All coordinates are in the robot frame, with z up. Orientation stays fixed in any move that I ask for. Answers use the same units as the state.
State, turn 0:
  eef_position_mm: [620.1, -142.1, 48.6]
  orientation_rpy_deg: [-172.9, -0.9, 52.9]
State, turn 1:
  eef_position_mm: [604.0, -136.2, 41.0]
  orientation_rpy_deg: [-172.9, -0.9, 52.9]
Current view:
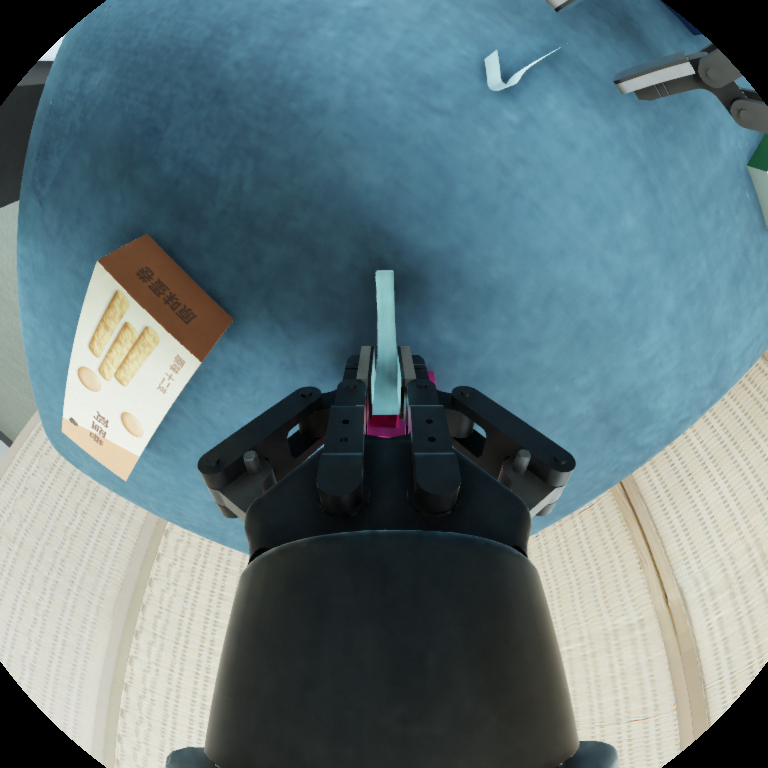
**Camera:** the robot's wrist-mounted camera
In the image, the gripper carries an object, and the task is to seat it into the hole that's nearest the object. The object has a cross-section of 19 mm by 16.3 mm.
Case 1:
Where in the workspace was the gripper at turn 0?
[620.1, -142.1, 48.6]
